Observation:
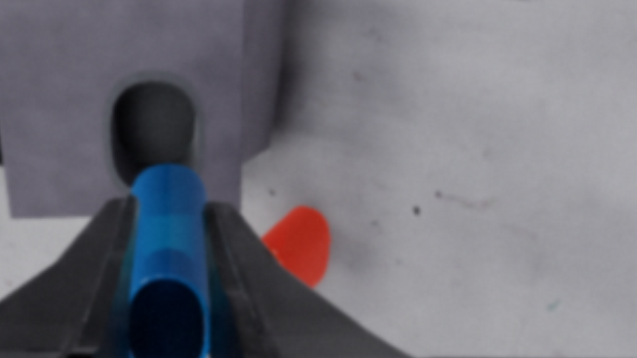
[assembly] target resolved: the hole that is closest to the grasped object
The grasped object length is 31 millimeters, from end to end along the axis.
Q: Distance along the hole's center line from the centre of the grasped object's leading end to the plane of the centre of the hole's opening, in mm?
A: 40.8 mm
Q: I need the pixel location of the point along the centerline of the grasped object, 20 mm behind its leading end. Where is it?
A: [167, 287]
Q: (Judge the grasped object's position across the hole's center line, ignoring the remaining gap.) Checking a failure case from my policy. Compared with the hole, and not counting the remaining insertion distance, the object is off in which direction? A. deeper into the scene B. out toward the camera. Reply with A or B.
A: B
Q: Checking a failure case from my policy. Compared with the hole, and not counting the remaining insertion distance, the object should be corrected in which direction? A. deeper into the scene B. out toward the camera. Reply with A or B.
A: A
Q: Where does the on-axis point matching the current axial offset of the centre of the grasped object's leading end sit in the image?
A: [151, 240]
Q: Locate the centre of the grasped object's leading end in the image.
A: [169, 218]
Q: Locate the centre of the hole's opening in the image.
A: [154, 139]
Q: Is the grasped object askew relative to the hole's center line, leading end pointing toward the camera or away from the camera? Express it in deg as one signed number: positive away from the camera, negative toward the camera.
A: -2
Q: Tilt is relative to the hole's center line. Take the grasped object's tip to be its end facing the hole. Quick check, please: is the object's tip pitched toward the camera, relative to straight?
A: Yes
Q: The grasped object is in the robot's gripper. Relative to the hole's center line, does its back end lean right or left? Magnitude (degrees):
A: Left, 1 degree
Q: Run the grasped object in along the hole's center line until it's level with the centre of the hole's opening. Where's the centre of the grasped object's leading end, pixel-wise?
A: [168, 120]
